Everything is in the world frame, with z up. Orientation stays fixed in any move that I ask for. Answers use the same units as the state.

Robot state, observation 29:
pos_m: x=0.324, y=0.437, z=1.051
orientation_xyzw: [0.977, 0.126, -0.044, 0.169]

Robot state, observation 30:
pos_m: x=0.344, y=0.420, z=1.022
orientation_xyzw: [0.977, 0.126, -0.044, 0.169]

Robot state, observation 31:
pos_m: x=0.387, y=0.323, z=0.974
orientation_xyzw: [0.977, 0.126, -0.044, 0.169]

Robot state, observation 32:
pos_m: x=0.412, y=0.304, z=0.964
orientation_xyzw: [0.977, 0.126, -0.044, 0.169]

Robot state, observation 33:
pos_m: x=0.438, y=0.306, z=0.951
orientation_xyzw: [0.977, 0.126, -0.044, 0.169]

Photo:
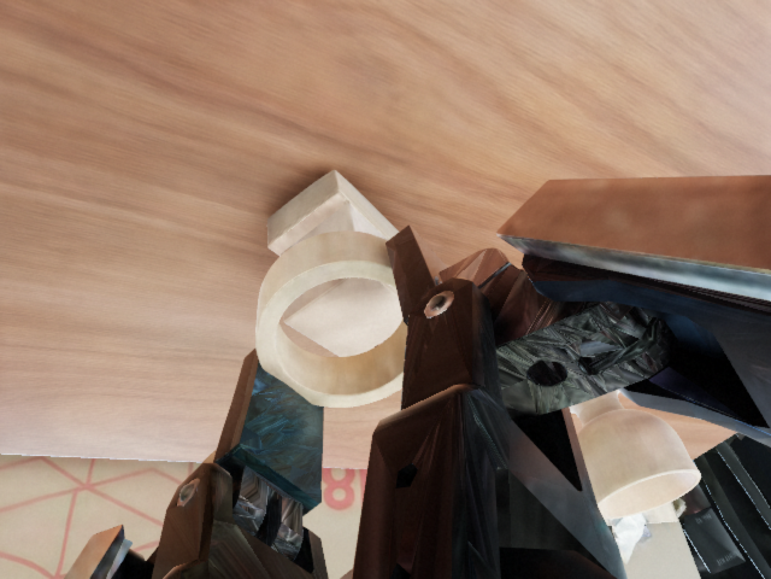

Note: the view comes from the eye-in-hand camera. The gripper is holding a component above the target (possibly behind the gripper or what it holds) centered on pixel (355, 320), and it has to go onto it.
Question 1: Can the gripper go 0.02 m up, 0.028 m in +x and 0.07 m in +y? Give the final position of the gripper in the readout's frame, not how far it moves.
x=0.466, y=0.376, z=0.971
